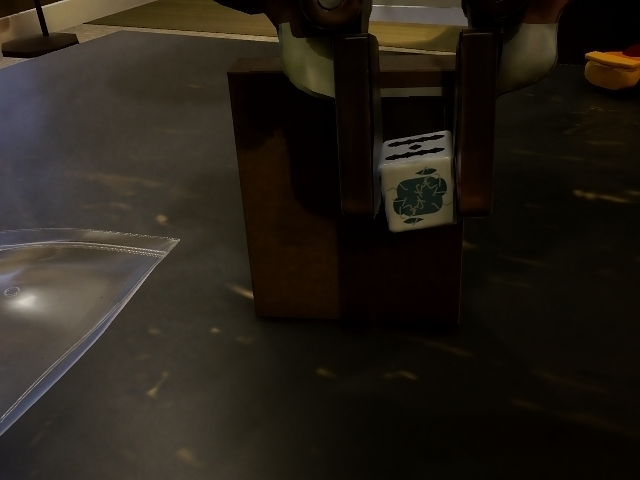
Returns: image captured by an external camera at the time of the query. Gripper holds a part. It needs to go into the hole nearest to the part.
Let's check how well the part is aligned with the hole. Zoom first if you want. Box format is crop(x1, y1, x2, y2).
crop(310, 40, 530, 260)
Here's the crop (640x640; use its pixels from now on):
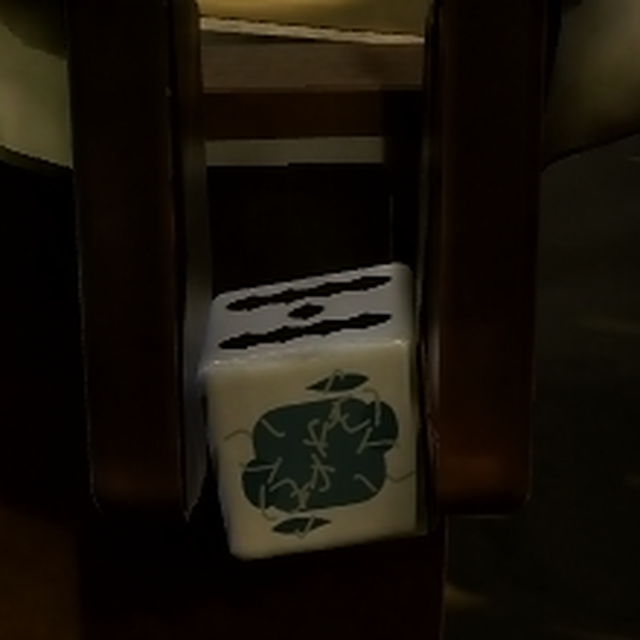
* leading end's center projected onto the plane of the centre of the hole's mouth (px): (327, 320)
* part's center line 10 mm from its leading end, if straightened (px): (321, 423)
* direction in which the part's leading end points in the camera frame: [0.14, -0.48, 0.86]

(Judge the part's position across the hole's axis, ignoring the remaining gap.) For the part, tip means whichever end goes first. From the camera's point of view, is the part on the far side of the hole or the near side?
The far side

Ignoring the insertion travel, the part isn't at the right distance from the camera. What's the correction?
Bring it closer to the camera.

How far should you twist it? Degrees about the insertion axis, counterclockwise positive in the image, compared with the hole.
-9
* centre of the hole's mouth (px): (279, 272)

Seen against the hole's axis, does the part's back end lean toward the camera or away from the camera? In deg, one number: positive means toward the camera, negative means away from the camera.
0
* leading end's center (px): (324, 369)
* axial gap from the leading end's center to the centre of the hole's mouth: 0.0099 m
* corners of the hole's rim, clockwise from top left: (168, 163), (394, 162), (387, 376), (173, 374)

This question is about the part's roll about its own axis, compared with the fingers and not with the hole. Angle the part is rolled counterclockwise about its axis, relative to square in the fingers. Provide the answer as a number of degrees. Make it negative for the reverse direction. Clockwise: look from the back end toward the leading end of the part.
8
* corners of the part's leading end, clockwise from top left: (207, 287), (412, 255), (438, 449), (242, 475)
